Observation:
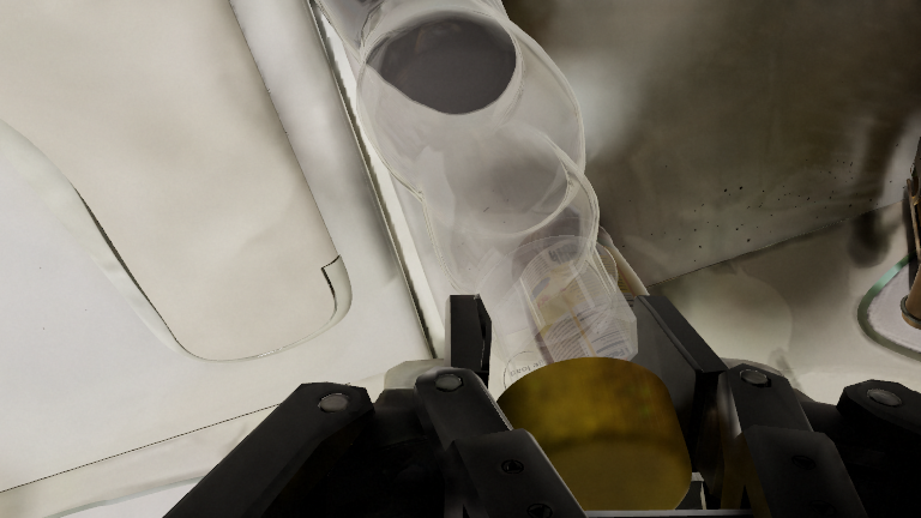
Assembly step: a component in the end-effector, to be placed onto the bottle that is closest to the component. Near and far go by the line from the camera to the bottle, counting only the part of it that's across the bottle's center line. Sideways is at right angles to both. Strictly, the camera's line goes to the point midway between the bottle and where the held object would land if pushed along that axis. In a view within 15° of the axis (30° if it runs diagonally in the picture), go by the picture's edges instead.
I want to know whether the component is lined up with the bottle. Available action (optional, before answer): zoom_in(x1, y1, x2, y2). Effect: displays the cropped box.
zoom_in(410, 158, 770, 518)
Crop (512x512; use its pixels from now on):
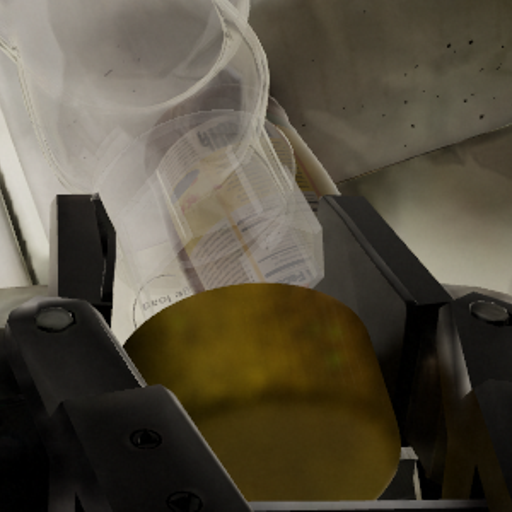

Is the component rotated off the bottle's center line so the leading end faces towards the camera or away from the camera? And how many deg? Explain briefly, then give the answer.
Leading end at [241, 368]
10 mm back along its center line: [254, 431]
If it were straight, that would be at [268, 432]
The difference has a component of 4.3 px towards the camera
At about 3.91 px/mm, that's 4.3 / 3.91 = 1.1 mm
Its rear end leans asin(1.1 / 10) = 6° that way, so its leading end points away from the camera
Answer: away, 6°

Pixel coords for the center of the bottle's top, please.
[234, 282]

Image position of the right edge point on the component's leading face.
[368, 333]

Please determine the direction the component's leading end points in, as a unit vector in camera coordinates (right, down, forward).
[-0.05, -0.64, 0.77]

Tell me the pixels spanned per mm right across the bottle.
7.0

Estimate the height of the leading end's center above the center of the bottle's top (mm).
14.0 mm

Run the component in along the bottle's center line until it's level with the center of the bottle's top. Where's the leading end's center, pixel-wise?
[207, 290]

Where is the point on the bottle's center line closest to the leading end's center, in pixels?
[269, 360]
